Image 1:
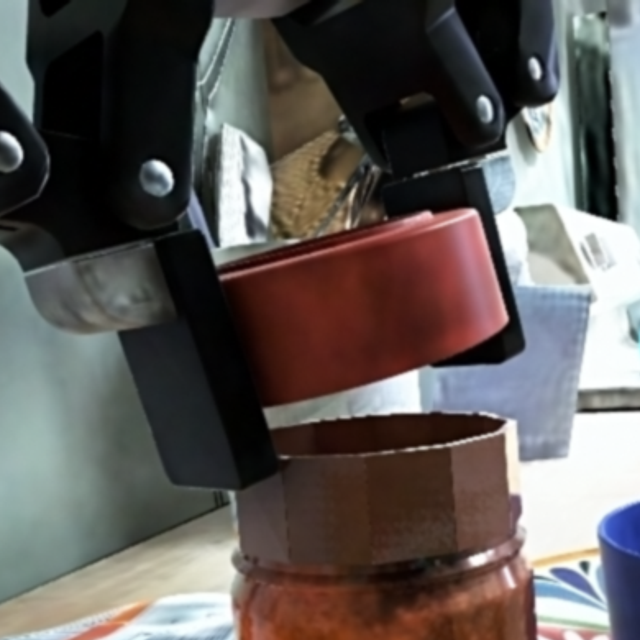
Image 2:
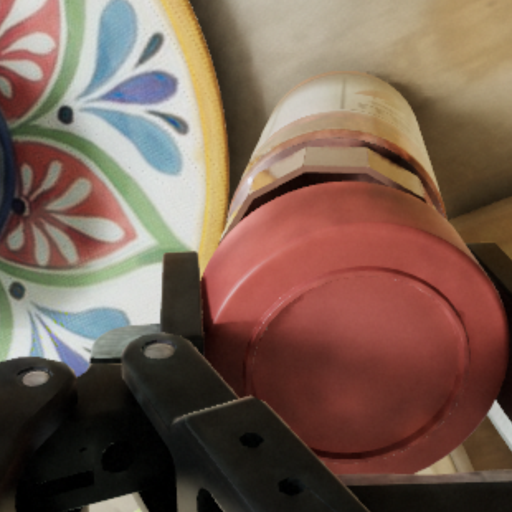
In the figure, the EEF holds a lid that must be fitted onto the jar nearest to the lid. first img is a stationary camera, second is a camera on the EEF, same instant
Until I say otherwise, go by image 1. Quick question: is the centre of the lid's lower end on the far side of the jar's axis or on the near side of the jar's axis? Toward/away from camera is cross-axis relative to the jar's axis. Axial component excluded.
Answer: Far side
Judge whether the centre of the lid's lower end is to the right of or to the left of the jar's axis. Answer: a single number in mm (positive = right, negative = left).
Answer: -2.8
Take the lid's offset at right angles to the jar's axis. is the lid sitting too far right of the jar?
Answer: no
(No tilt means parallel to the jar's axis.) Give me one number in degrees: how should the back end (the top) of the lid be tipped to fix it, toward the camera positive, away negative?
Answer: -6°
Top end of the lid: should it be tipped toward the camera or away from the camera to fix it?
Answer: away
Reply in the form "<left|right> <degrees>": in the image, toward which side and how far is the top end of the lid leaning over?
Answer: left 10
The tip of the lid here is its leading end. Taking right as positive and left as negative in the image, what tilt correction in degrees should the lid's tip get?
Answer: -10°
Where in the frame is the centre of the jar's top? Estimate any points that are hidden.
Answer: (371, 430)
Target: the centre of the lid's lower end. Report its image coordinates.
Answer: (348, 358)
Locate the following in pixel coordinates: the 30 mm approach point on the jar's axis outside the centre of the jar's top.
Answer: (356, 254)
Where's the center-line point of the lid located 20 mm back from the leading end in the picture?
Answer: (317, 244)
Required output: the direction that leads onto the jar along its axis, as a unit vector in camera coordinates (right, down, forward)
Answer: [0.08, 0.99, 0.10]
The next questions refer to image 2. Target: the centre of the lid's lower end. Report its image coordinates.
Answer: (335, 315)
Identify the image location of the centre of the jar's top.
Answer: (331, 276)
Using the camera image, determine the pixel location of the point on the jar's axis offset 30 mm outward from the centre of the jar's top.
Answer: (329, 341)
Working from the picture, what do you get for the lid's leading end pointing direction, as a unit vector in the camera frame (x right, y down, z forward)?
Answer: [0.00, -0.39, 0.92]
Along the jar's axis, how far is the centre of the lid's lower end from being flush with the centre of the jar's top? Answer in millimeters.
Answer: 12.5 mm
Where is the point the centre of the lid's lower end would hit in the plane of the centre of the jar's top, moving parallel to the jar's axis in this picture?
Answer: (335, 290)
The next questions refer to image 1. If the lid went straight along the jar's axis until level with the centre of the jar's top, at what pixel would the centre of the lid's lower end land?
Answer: (354, 430)
